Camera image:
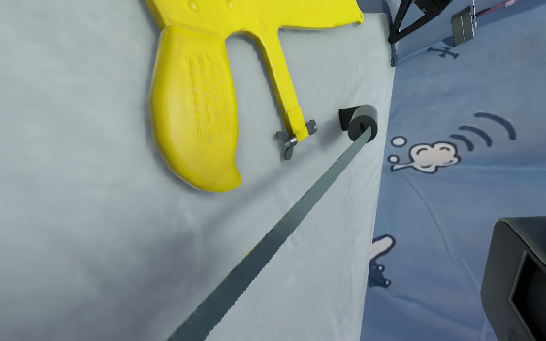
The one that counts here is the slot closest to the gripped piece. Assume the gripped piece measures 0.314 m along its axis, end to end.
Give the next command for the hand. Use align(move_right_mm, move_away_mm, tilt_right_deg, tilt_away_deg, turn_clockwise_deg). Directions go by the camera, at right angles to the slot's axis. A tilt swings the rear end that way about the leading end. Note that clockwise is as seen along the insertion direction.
align(-7.9, 1.9, 14, -4, 0)
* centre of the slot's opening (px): (362,130)
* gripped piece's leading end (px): (371,130)
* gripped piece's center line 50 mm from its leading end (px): (351,152)
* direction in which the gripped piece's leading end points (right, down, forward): [0.54, -0.53, 0.66]
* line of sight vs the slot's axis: 16.5°
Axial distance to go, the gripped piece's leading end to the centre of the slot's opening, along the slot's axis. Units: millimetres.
Unclear from this far: probably 0 to 16 mm. A closer look would settle it.
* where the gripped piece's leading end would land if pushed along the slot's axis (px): (371,129)
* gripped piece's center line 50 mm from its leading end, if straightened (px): (369,151)
